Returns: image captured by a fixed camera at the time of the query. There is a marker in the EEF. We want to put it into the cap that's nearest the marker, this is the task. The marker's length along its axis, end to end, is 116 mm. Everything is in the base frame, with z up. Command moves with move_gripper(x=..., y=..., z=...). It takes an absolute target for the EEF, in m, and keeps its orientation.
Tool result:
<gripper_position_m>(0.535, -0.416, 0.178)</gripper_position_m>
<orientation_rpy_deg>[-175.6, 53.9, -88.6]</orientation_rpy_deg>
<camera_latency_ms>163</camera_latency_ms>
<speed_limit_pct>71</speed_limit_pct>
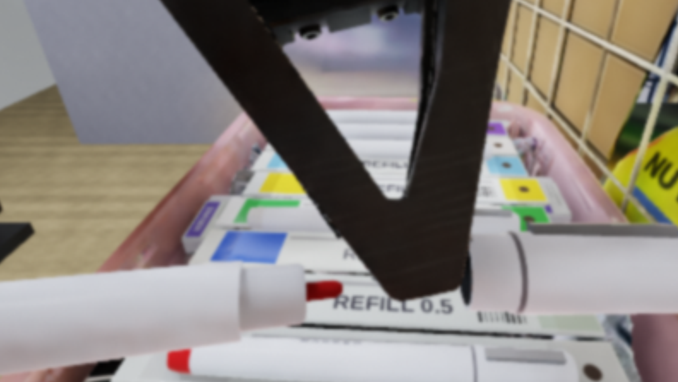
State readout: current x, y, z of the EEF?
(0.535, -0.416, 0.178)

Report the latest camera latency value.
163 ms
